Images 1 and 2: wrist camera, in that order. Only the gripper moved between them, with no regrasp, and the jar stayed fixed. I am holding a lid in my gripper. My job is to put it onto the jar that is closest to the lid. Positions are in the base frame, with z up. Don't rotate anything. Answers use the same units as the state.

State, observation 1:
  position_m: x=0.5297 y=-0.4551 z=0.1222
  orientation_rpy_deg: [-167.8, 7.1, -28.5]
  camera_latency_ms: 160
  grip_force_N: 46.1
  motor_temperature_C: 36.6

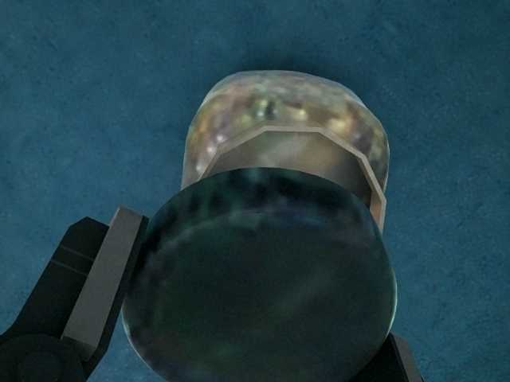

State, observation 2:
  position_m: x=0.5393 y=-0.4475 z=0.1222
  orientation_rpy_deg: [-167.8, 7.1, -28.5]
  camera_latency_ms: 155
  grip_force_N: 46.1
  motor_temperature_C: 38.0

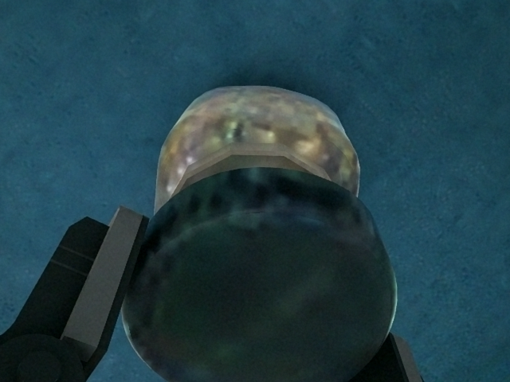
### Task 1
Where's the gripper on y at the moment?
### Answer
-0.4475 m

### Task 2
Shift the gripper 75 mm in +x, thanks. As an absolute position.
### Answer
x=0.6143 y=-0.4475 z=0.1222

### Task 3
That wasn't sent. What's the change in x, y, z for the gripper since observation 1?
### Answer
x=0.0096 y=0.0076 z=0.0000
